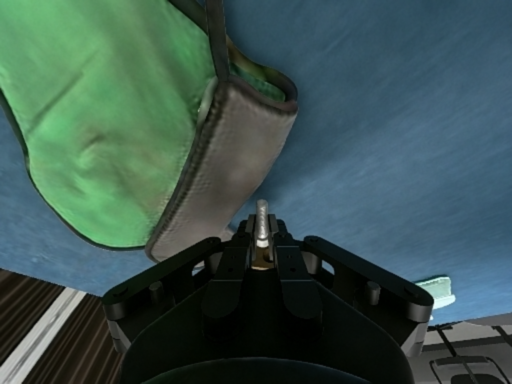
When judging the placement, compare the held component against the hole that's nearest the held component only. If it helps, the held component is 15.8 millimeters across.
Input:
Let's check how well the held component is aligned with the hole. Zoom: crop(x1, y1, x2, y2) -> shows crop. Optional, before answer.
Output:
crop(210, 190, 310, 290)
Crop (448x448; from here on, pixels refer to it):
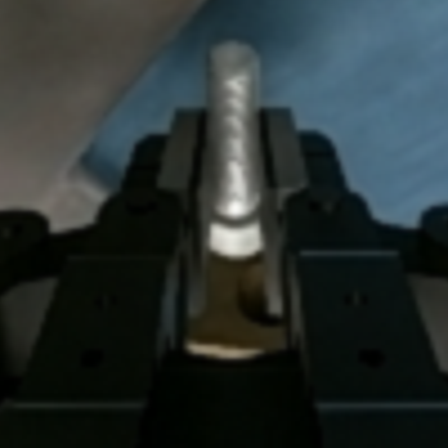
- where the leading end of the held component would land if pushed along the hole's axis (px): (248, 285)
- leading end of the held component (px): (235, 228)
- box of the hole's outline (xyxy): [235, 261, 307, 326]
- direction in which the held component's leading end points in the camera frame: [0.04, 0.80, 0.60]
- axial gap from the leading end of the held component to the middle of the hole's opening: 22 mm
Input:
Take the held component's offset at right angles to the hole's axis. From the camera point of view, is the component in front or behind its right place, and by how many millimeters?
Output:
Behind, 3 mm
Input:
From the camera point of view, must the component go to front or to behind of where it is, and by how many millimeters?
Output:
To front, 3 mm
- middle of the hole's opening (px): (271, 292)
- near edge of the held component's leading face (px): (241, 259)
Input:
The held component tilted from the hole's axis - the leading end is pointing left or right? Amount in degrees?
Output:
left, 7 degrees
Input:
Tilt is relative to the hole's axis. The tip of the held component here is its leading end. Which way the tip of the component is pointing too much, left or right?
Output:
It points too much to the left.
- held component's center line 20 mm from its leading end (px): (234, 166)
